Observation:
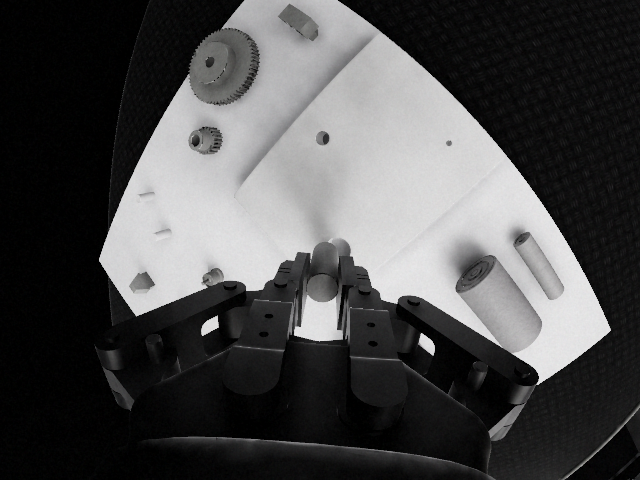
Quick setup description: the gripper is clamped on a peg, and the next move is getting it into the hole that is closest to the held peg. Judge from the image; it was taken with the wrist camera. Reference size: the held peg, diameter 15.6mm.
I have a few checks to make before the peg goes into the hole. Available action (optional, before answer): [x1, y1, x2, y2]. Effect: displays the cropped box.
[250, 190, 360, 300]
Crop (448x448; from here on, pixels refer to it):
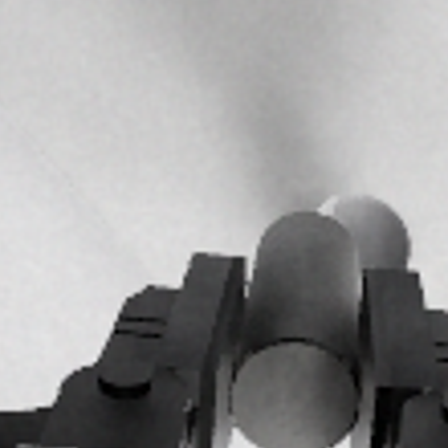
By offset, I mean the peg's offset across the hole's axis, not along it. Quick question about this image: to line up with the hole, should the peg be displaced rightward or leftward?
It should be displaced rightward.
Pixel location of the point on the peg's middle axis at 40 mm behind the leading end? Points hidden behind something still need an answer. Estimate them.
(297, 368)
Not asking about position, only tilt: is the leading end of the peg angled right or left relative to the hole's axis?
left
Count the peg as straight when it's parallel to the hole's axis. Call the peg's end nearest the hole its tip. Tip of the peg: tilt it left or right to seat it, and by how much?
Right by 16°
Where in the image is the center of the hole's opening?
(358, 245)
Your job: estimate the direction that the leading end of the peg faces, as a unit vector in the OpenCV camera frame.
[0.05, -0.29, 0.96]
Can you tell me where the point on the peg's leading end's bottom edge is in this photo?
(306, 306)
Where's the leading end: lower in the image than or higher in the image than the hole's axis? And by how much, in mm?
higher, 0.5 mm
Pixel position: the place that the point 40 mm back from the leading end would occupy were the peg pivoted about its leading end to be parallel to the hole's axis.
(205, 353)
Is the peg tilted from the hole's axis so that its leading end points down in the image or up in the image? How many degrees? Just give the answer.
up, 2 deg
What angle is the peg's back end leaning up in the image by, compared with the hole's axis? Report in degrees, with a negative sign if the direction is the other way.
-2
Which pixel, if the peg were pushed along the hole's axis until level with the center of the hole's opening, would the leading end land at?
(328, 239)
